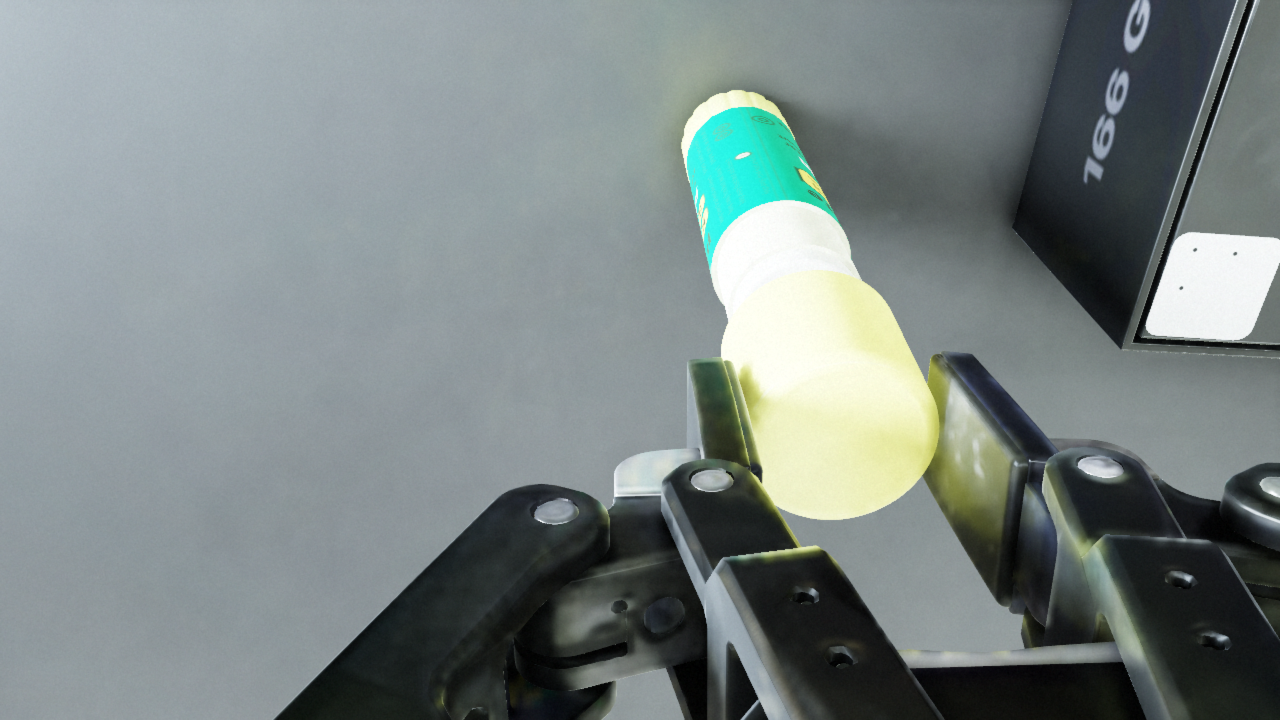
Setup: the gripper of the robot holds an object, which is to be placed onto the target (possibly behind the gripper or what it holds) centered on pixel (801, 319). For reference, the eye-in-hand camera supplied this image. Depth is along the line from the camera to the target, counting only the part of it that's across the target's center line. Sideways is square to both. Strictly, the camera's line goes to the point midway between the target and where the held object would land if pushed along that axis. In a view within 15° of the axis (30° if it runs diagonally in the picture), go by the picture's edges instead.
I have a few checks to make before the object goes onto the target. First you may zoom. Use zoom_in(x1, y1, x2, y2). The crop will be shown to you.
zoom_in(700, 160, 1010, 470)
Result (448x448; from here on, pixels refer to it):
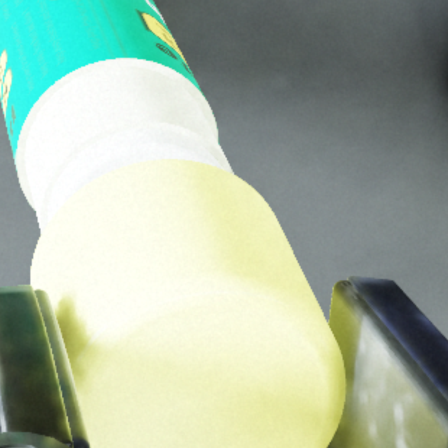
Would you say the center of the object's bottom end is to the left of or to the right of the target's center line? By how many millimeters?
left, 1 mm
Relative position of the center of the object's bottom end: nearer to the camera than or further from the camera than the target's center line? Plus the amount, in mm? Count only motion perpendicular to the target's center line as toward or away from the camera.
nearer, 4 mm
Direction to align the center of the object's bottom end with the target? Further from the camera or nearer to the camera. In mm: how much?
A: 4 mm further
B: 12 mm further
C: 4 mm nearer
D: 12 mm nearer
A
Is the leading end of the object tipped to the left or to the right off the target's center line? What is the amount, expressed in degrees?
right, 0.8 degrees
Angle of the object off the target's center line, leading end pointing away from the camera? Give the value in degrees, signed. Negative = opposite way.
-0.5
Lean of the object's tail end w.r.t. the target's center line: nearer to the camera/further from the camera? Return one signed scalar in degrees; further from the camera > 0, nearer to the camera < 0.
0.5
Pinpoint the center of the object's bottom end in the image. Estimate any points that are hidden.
(157, 274)
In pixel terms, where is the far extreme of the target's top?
(174, 306)
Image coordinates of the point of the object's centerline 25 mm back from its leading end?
(196, 388)
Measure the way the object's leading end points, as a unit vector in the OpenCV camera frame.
[-0.03, -0.50, 0.87]
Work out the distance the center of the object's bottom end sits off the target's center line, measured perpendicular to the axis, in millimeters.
5 mm
